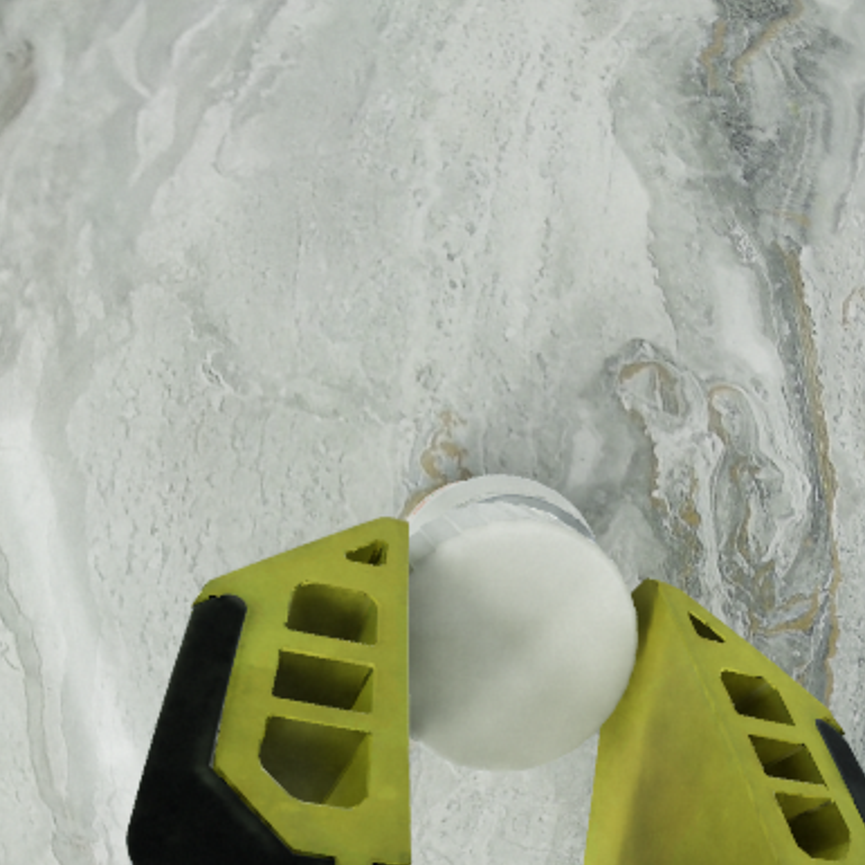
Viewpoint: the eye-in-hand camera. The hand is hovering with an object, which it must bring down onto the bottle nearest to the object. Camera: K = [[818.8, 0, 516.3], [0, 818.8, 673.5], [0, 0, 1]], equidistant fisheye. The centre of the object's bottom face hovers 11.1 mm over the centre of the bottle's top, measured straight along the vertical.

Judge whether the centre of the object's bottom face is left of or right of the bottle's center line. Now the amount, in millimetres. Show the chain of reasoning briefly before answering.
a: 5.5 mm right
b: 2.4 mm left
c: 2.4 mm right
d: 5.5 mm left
Leading end at (491, 624), bottle at (514, 593)
Gap along the axis ≈ 11.1 mm
Pushed straight on, it lands at (484, 615)
Its miss has a component of 30.3 px left
Scale that way ≈ 5.5 px/mm
Offset = 30.3 / 5.5 = 5.5 mm
Answer: d
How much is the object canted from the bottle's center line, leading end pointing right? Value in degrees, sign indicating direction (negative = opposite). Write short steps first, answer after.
Leading end at (491, 624)
10 mm back along its center line: (506, 642)
If it were straight, that would be at (498, 634)
The difference has a component of 8.1 px right
At about 6.38 px/mm, that's 8.1 / 6.38 = 1.3 mm
Its back end leans asin(1.3 / 10) = 7° that way, so its leading end points left
Answer: -7
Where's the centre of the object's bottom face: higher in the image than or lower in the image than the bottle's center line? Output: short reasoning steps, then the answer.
Leading end at (491, 624), bottle at (514, 593)
Gap along the axis ≈ 11.1 mm
Pushed straight on, it lands at (484, 615)
Its miss has a component of 21.3 px down in the image
Scale that way ≈ 5.49 px/mm
Offset = 21.3 / 5.49 = 3.9 mm
Answer: lower
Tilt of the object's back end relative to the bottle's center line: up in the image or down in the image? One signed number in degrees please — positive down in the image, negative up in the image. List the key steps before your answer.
Leading end at (491, 624)
10 mm back along its center line: (506, 642)
If it were straight, that would be at (498, 634)
The difference has a component of 8.2 px down in the image
At about 6.32 px/mm, that's 8.2 / 6.32 = 1.3 mm
Its back end leans asin(1.3 / 10) = 7° that way, so its leading end points up in the image
Answer: 7
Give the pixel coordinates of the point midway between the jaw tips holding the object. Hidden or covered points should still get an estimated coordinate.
(518, 567)
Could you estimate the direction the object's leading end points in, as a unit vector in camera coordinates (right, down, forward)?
[-0.27, -0.34, 0.90]
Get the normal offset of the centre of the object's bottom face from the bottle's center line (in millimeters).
6.7 mm
